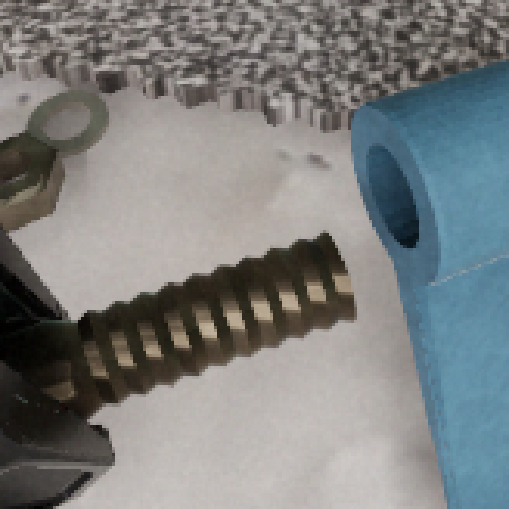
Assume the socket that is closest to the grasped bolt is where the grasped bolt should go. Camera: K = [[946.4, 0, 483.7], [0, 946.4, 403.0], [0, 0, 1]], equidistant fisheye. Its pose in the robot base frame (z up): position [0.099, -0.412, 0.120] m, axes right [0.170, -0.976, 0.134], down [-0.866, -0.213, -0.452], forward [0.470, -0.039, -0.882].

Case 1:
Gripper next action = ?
Swing the grasped bolt's tail end 4° down in the image and 3° toward the camera, pivoting on its leading end. Move the grasped bolt 5 mm up in the image and 1 mm away from the camera. Then slide it straight in.
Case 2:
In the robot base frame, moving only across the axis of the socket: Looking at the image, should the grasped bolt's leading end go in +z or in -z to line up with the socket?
+z
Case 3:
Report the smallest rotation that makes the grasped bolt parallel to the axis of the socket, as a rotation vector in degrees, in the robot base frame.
[0, 0, 4]
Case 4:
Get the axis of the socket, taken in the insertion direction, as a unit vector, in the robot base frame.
[0.65, -0.76, 0.00]
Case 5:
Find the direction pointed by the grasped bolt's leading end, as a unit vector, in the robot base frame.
[0.59, -0.81, 0.00]
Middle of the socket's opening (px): [392, 196]
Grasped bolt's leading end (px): [338, 276]
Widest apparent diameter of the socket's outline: 111 px
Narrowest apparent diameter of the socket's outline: 37 px
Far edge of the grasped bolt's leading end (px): [328, 279]
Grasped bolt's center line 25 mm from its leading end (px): [61, 374]
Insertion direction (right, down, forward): [0.85, -0.40, 0.34]
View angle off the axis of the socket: 71°
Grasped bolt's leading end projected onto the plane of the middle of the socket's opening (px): [413, 246]
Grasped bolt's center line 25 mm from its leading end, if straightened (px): [67, 392]
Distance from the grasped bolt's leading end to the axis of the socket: 5 mm
